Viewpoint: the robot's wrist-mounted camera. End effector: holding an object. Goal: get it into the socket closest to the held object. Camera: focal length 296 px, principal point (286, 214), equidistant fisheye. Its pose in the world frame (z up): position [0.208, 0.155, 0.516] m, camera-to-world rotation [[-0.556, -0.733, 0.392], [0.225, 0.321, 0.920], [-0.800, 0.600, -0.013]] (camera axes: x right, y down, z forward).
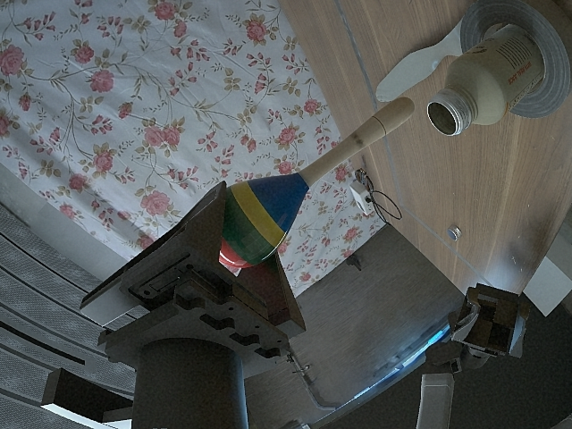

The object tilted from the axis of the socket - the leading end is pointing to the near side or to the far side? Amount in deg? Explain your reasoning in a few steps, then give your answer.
If it were straight, the object would be seen about 57° from end-on
It's seen about 61° from end-on
Its tail end leans 61 - 57 = 4° to the far side, so its leading end points to the near side
Answer: 4° to the near side

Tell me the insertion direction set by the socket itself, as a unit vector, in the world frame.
[0.00, 0.00, -1.00]

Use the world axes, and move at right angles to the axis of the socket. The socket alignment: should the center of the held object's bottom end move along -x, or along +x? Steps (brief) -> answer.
Move toward the bottom of the picture ≈ 23.9 mm, along [-0.92, 0.39, 0.00]
Move to the far side ≈ 11.4 mm, along [0.39, 0.92, 0.00]
x: 23.9 × -0.92 + 11.4 × 0.39 = -17.5 mm
Answer: -x

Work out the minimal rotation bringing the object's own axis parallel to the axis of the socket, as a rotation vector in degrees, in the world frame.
[4, -2, 0]

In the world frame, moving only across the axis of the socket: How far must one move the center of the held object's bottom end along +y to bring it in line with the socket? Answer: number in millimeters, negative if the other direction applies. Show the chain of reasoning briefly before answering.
Move toward the bottom of the picture ≈ 23.9 mm, along [-0.92, 0.39, 0.00]
Move to the far side ≈ 11.4 mm, along [0.39, 0.92, 0.00]
y: 23.9 × 0.39 + 11.4 × 0.92 = 19.8 mm
Answer: 19.8

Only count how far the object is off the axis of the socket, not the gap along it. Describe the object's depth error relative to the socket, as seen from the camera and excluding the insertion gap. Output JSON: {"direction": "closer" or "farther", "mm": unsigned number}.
{"direction": "closer", "mm": 11.4}
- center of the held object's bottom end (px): (411, 101)
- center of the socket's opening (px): (441, 118)
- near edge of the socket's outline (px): (450, 113)
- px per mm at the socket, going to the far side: 0.7
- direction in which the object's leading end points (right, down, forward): [0.80, -0.59, -0.06]
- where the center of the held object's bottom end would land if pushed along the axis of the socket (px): (429, 89)
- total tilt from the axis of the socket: 4°
